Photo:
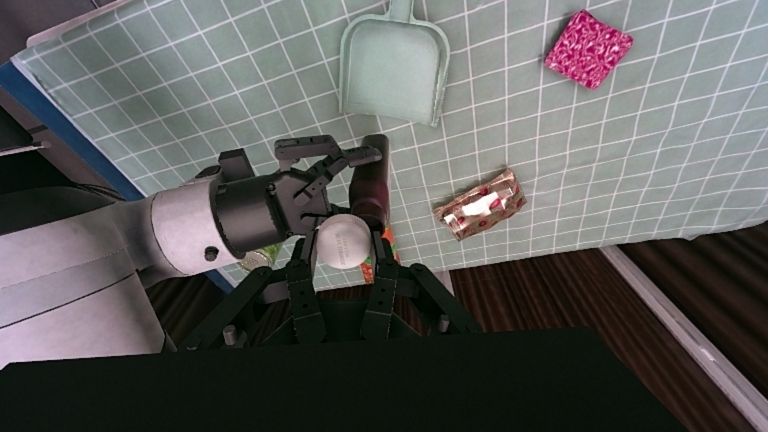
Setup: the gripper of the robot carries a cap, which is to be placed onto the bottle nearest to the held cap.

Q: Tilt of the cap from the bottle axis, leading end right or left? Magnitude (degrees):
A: 6° left
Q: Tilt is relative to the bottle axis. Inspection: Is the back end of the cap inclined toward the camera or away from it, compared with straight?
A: The back end is inclined 12° toward the camera.
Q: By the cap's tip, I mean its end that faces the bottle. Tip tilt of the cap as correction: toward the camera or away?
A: As correction, the tip should be tilted 12° toward the camera.
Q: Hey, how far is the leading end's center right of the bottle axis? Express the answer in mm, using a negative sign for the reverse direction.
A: -17.7
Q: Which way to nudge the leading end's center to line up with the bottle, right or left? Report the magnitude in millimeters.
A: 17.7 mm right
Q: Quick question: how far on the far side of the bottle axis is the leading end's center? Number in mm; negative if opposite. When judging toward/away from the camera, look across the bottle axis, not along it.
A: -17.0
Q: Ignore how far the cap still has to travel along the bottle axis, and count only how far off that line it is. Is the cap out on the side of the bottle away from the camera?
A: No
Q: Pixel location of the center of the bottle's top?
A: [366, 228]
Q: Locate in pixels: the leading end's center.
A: [344, 236]
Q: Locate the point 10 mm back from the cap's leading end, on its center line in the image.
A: [344, 243]
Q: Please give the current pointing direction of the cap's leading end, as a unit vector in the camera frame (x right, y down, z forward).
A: [-0.12, -0.46, 0.88]
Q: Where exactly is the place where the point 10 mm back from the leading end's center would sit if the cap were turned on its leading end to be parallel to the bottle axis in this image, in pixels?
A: [342, 245]
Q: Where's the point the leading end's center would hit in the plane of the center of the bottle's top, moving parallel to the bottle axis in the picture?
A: [349, 211]
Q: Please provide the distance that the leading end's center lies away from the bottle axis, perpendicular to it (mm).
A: 24.5
